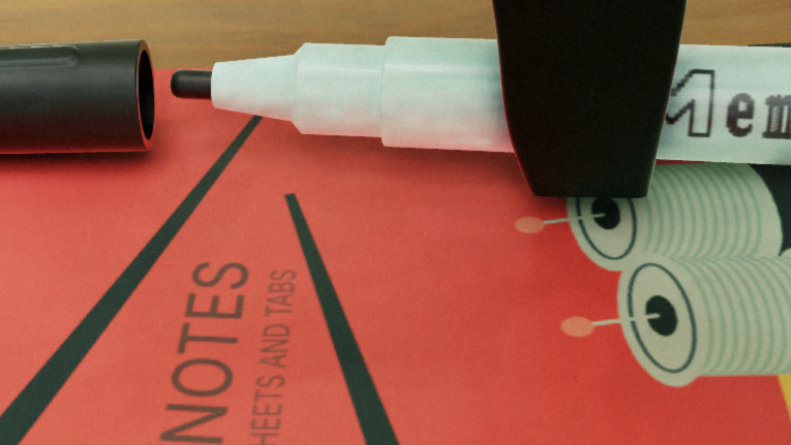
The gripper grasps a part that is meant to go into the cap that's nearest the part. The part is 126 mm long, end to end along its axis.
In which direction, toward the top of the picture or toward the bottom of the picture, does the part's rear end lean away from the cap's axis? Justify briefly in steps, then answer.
Leading end at (172, 83)
50 mm back along its center line: (546, 97)
If it were straight, that would be at (546, 71)
The difference has a component of 26.6 px toward the bottom of the picture
At about 7.68 px/mm, that's 26.6 / 7.68 = 3.5 mm
Its rear end leans asin(3.5 / 50) = 4° that way, so its leading end points toward the top of the picture
So: Down
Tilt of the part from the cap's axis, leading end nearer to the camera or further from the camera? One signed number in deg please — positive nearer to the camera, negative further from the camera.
-5
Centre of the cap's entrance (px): (146, 95)
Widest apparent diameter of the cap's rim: 90 px
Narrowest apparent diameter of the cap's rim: 16 px
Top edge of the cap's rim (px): (144, 49)
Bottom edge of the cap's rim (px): (148, 140)
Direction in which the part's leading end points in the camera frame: [-0.99, -0.06, 0.16]
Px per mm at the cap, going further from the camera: 1.3
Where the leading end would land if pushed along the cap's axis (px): (144, 84)
